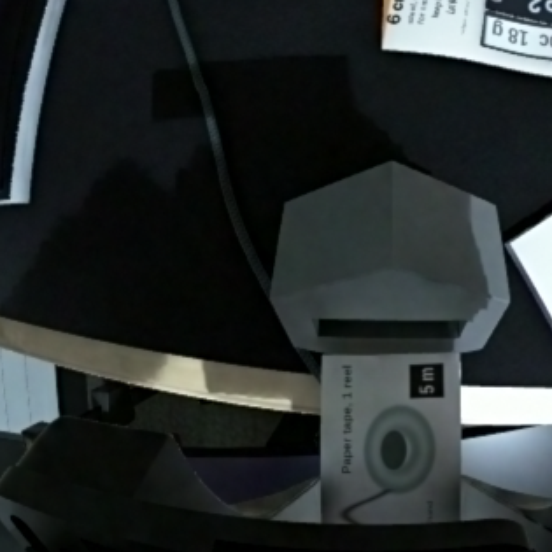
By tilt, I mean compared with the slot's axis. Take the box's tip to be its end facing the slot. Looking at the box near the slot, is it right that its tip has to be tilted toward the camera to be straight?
No
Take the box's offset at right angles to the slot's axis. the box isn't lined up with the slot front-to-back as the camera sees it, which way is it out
back, away from the camera
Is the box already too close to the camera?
No
